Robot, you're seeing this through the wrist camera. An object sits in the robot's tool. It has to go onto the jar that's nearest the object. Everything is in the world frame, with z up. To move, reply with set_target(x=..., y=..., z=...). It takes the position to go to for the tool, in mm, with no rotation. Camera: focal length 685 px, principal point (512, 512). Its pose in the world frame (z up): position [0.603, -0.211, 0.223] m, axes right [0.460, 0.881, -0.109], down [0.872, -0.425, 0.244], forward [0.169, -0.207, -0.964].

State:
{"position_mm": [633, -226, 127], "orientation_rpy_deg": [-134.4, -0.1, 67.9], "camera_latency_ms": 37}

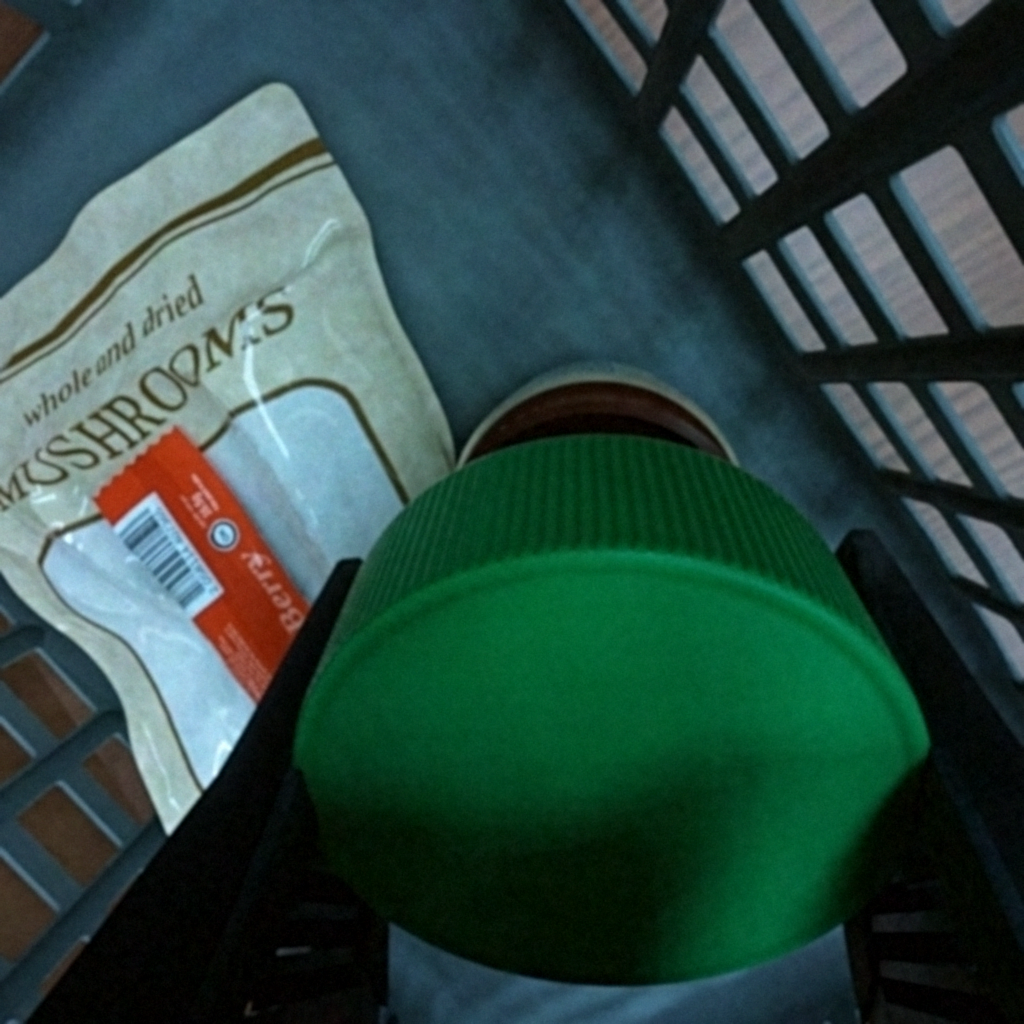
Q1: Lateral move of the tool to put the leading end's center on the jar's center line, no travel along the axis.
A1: set_target(x=630, y=-224, z=127)

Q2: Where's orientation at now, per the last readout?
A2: [-134.4, -0.1, 67.9]

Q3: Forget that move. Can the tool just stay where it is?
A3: set_target(x=633, y=-226, z=127)
